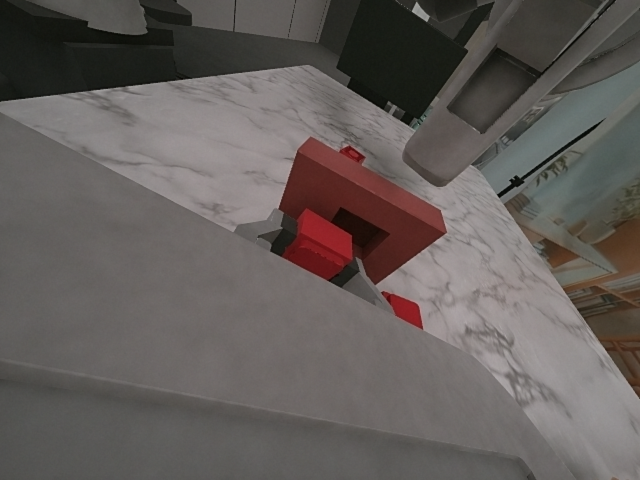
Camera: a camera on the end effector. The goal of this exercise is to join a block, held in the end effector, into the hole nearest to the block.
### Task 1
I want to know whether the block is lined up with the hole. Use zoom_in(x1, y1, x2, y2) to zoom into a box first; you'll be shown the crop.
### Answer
zoom_in(210, 130, 440, 360)
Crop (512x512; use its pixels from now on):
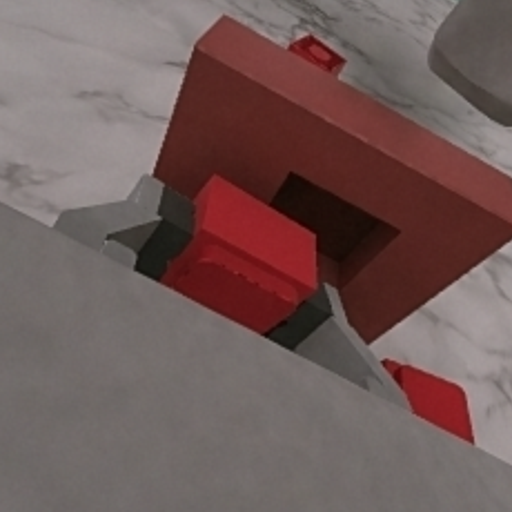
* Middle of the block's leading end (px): (233, 239)
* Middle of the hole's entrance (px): (315, 240)
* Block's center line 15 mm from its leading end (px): (226, 281)
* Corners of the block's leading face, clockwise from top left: (214, 173), (316, 234), (247, 291), (156, 245)
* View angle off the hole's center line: 42 degrees
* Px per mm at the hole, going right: 3.7
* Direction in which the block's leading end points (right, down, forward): [0.09, -0.71, 0.70]
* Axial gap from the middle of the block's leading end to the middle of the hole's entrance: 0.64 cm
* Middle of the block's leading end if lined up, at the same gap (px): (311, 256)
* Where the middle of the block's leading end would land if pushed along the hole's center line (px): (239, 225)
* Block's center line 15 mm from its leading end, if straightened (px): (216, 279)

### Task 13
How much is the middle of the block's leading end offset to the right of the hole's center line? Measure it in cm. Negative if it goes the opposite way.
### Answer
-2.13

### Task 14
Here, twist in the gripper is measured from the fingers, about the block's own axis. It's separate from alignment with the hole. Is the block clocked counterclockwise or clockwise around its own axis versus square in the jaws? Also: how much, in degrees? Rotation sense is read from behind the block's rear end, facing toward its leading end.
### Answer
2 degrees counterclockwise

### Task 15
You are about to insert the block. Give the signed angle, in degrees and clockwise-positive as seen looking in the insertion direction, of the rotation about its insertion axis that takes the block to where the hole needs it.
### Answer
-11°

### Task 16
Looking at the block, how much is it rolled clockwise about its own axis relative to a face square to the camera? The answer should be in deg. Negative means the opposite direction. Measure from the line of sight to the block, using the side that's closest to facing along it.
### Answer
27
